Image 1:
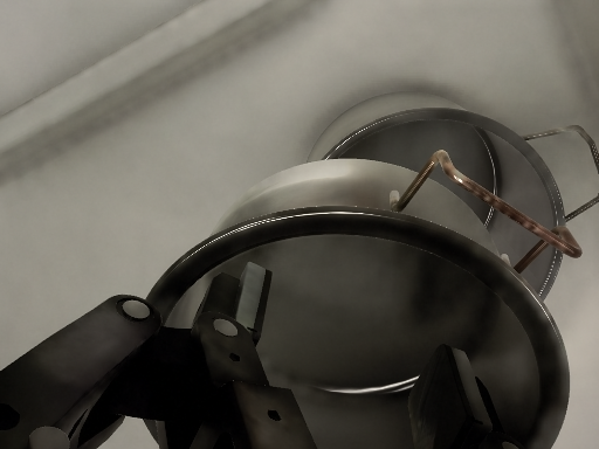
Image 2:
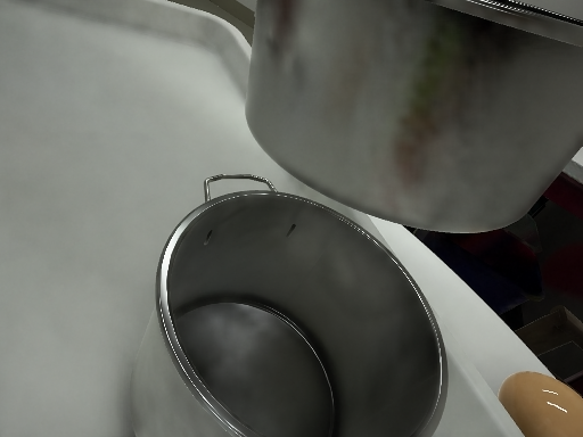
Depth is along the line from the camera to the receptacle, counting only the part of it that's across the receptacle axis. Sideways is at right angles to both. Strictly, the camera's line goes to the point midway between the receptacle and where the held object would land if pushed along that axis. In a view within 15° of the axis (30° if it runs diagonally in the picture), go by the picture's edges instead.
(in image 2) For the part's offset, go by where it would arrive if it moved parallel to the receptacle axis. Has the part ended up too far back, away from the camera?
Yes

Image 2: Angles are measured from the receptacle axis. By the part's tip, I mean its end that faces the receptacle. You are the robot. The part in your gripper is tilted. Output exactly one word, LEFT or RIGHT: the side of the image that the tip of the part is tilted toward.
RIGHT

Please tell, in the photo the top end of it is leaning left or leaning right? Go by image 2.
left

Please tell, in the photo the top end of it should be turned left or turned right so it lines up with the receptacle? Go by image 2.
right
